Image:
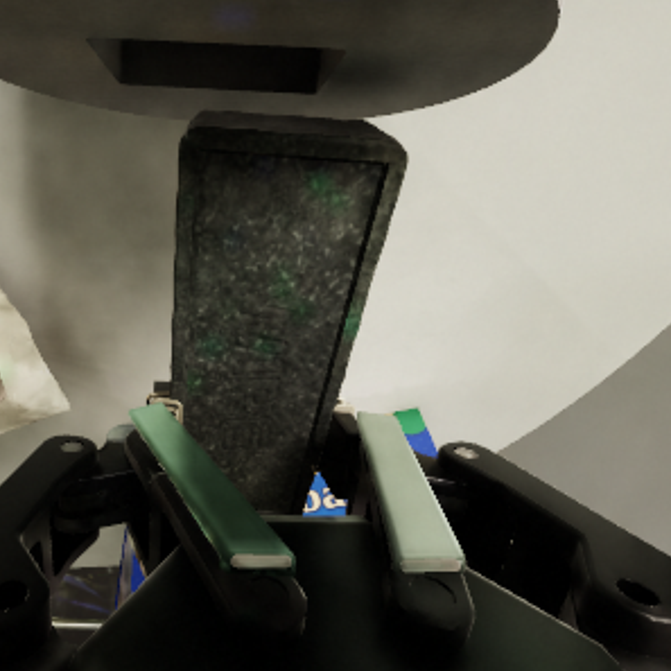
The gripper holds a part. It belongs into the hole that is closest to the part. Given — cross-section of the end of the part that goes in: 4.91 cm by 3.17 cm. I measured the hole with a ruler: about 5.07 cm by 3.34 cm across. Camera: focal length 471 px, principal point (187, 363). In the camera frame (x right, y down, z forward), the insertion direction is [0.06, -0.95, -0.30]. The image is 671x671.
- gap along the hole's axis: 9.2 mm
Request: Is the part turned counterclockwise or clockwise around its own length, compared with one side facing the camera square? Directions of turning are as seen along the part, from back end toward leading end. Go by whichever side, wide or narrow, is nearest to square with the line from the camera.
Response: clockwise
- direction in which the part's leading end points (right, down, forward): [0.05, -0.82, -0.57]
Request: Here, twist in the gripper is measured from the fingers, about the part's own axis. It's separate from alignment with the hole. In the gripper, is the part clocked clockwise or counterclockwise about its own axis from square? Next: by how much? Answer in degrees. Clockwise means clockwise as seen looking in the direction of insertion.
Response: counterclockwise, 8°
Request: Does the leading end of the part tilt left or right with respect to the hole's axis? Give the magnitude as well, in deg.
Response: right, 1°
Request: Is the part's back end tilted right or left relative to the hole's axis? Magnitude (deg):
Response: left, 1°
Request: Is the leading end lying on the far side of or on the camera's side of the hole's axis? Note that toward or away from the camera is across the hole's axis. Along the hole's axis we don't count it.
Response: far side
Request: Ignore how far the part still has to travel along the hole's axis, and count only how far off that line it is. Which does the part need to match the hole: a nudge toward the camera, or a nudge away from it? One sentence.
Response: It needs a nudge toward the camera.
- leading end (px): (289, 121)
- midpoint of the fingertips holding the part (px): (236, 405)
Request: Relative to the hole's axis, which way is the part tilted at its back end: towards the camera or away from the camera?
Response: away
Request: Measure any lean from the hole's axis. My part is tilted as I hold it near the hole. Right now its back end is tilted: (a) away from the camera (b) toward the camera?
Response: a
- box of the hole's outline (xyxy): [82, 36, 349, 94]
